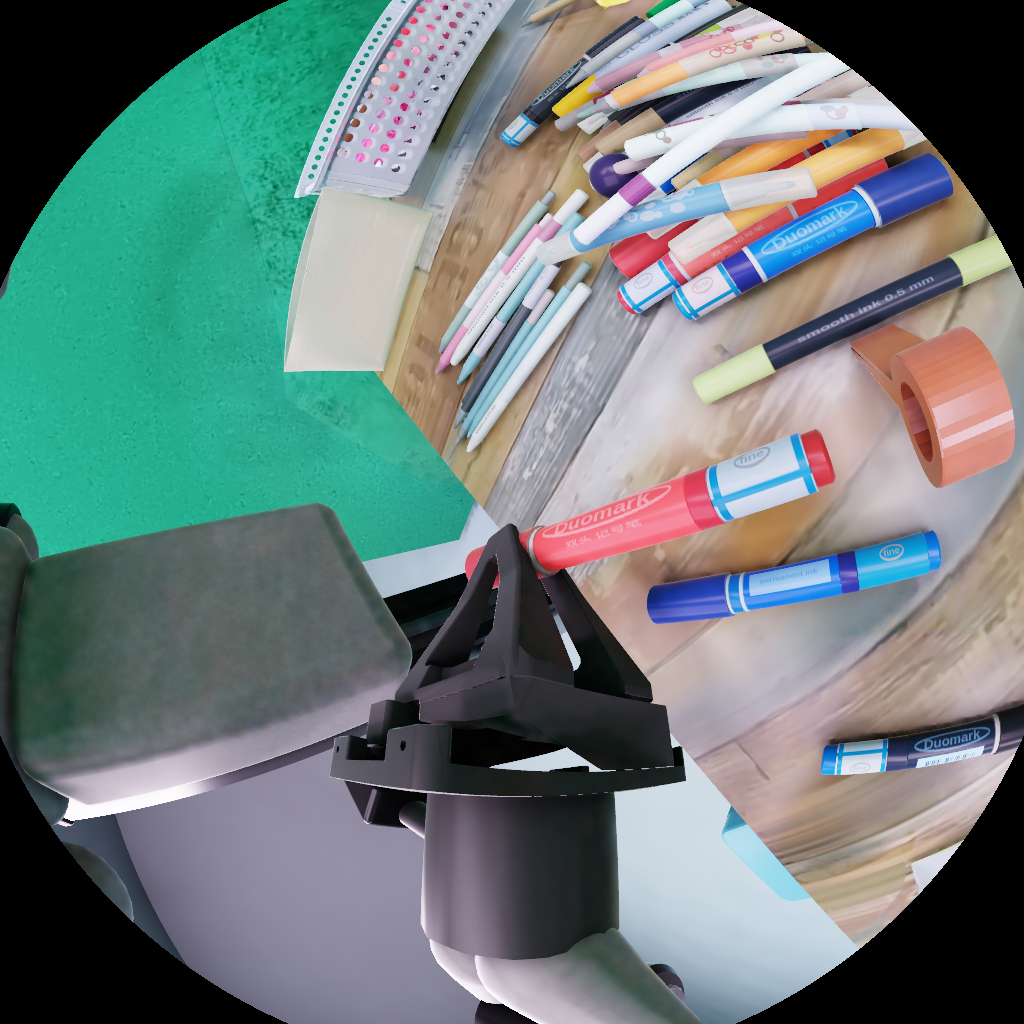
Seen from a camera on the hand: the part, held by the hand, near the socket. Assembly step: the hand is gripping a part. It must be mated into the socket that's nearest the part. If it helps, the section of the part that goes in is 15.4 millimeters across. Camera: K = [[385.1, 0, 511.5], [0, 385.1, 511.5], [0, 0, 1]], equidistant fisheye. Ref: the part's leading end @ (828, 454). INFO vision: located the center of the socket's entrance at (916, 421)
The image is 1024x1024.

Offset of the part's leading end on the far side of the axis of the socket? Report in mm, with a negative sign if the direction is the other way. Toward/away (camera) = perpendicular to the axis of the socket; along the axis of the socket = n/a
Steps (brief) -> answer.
Leading end at (828, 454), socket at (916, 421)
Gap along the axis ≈ 26.9 mm
Pushed straight in, it lands at (919, 418)
Its miss has a component of 3.1 px to the near side
Scale that way ≈ 0.85 px/mm
Offset = 3.1 / 0.85 = 3.6 mm
Final answer: -3.6
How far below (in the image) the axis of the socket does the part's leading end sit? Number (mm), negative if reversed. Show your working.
Leading end at (828, 454), socket at (916, 421)
Gap along the axis ≈ 26.9 mm
Pushed straight in, it lands at (919, 418)
Its miss has a component of 2.3 px toward the top of the picture
Scale that way ≈ 4.28 px/mm
Offset = 2.3 / 4.28 = 0.5 mm
Final answer: -0.5
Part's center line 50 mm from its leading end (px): (666, 511)
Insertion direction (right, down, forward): [0.62, -0.28, -0.73]
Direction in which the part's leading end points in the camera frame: [0.62, -0.28, -0.73]
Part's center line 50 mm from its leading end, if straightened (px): (666, 511)
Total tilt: 0 degrees
